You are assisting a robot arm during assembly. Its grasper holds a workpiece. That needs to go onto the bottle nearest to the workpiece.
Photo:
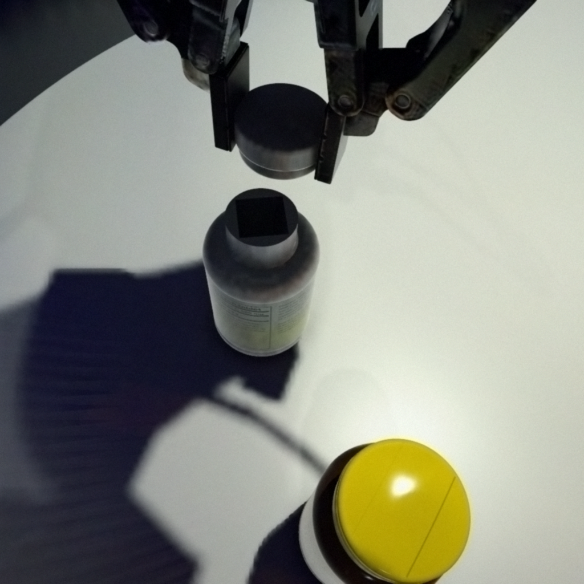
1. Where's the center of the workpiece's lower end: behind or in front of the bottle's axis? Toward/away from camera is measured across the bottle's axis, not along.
behind
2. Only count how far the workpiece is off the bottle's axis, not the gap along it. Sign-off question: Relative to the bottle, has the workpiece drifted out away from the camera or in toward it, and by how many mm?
Out away from the camera, 22 mm
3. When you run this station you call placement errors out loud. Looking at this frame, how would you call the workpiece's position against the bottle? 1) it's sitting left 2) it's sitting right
2
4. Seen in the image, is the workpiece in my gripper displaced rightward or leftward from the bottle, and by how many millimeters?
Rightward, 8 mm
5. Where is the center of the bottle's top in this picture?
(261, 216)
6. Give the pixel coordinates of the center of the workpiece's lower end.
(281, 147)
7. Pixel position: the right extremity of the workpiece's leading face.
(324, 149)
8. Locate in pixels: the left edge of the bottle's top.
(224, 215)
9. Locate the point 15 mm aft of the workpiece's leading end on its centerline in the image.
(283, 119)
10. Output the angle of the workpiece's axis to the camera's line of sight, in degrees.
46.0°
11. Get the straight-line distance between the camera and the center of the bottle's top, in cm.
22.0 cm
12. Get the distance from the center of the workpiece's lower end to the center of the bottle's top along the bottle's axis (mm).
19 mm
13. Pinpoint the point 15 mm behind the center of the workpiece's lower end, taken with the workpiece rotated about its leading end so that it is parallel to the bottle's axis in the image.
(283, 119)
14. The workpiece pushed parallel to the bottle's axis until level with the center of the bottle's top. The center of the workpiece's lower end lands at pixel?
(280, 178)
